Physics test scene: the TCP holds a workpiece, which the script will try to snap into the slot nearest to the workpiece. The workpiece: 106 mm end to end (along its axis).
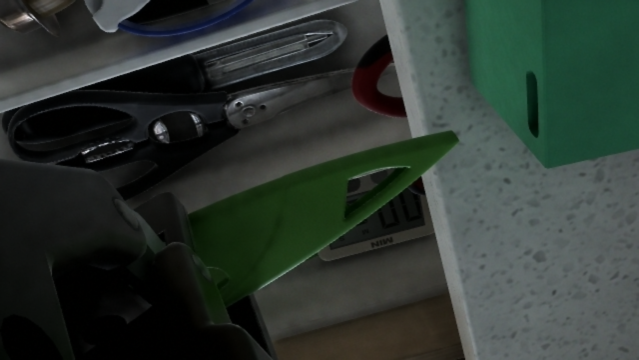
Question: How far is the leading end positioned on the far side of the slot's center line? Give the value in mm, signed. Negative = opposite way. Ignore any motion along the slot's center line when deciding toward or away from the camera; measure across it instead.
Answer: -2.1
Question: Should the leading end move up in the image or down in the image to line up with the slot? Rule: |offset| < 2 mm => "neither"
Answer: Up
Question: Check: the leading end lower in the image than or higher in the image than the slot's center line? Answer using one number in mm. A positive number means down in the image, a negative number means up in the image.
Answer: +3.2
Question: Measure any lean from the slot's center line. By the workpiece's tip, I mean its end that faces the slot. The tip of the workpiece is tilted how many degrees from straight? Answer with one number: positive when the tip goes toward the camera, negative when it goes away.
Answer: +3°
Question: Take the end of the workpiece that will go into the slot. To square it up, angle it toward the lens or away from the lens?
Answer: Away from the lens
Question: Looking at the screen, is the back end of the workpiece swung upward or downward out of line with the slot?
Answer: downward
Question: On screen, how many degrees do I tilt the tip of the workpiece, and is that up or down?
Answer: 14°, down
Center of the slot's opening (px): (532, 104)
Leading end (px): (456, 135)
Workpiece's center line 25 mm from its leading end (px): (353, 186)
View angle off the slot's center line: 71 deg
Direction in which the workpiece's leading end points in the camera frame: [0.89, -0.44, -0.09]
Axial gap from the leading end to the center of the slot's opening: 18.3 mm
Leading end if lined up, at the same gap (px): (451, 122)
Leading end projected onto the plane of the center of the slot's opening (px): (538, 117)
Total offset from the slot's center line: 3.8 mm
